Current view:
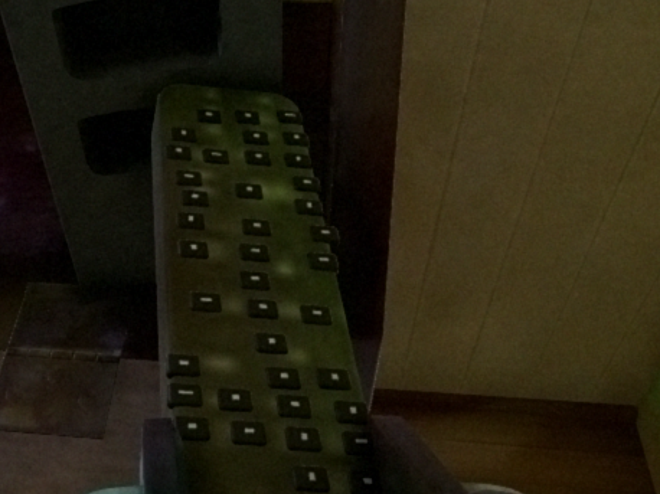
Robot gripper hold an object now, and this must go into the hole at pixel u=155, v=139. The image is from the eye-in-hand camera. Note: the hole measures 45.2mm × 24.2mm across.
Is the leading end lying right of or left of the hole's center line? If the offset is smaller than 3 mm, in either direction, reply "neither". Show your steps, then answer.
Leading end at [221, 112], hole at [155, 139]
Gap along the axis ≈ 2.1 mm
Pushed straight in, it lands at [221, 107]
Its miss has a component of 68.3 px right
Scale that way ≈ 3.32 px/mm
Offset = 68.3 / 3.32 = 20.6 mm
Answer: right
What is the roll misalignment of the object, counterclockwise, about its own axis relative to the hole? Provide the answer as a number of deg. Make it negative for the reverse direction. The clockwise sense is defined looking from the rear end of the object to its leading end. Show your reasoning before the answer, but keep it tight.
Across its leading end, its midline runs from [164, 106] to [278, 117]
Matched to the hole, that would run from [163, 118] to [280, 105]
So it's rolled about 15° clockwise
Answer: -15
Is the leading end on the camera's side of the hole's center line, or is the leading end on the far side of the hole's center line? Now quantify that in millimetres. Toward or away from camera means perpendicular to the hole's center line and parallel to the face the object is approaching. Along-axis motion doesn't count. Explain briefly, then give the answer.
Leading end at [221, 112], hole at [155, 139]
Gap along the axis ≈ 2.1 mm
Pushed straight in, it lands at [221, 107]
Its miss has a component of 25.5 px towards the camera
Scale that way ≈ 2.68 px/mm
Offset = 25.5 / 2.68 = 9.5 mm
Answer: camera's side, 9.5 mm
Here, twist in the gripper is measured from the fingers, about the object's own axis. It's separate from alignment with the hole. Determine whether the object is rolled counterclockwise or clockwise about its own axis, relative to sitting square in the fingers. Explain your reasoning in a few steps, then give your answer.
Across its leading end, its midline runs from [164, 106] to [278, 117]
Square in the fingers, that would run from [163, 111] to [279, 112]
So it's rolled about 6° clockwise
Answer: clockwise
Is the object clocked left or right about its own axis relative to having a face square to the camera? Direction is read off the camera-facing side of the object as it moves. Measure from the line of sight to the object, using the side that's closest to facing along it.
right
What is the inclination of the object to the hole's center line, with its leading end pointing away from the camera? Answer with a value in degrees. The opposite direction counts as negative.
1
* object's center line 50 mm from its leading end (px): [236, 230]
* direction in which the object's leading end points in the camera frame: [-0.02, -0.78, 0.63]
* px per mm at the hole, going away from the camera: 2.6
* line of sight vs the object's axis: 37 degrees
